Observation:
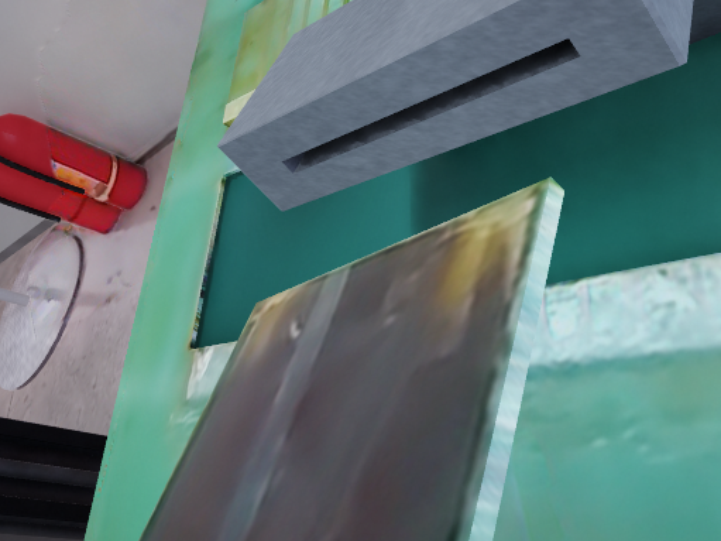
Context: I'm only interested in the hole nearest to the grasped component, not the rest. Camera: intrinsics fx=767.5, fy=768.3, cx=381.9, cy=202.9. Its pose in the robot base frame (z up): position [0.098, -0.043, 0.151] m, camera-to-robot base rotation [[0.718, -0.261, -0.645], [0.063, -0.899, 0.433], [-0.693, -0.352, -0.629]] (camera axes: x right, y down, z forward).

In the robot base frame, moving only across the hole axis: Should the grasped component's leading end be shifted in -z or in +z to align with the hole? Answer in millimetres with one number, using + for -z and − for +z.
-4.3
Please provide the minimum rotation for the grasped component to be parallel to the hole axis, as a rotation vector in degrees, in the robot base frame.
[-1, 0, 0]
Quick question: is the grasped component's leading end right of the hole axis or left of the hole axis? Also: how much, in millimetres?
5.7 mm right
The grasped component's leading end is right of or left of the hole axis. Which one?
right
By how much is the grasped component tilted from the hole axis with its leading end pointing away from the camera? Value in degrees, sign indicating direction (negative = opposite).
0
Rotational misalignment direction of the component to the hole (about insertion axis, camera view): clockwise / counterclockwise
counterclockwise
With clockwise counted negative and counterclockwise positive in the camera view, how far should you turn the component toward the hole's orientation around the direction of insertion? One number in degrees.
-6°
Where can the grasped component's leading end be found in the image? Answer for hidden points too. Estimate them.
[382, 256]
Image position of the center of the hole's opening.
[409, 116]
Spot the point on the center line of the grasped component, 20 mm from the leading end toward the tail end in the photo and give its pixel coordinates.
[342, 359]
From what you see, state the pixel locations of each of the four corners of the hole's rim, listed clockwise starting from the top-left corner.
[281, 161], [568, 38], [580, 56], [293, 173]
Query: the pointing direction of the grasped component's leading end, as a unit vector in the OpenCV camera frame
[0.30, -0.72, 0.63]
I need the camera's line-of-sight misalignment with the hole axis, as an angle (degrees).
44
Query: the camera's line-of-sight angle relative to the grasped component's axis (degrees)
55
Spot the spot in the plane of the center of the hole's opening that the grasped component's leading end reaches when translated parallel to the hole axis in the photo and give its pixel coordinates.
[436, 127]
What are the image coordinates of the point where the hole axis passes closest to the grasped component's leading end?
[350, 243]
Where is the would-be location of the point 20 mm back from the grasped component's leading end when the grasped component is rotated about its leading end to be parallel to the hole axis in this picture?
[339, 358]
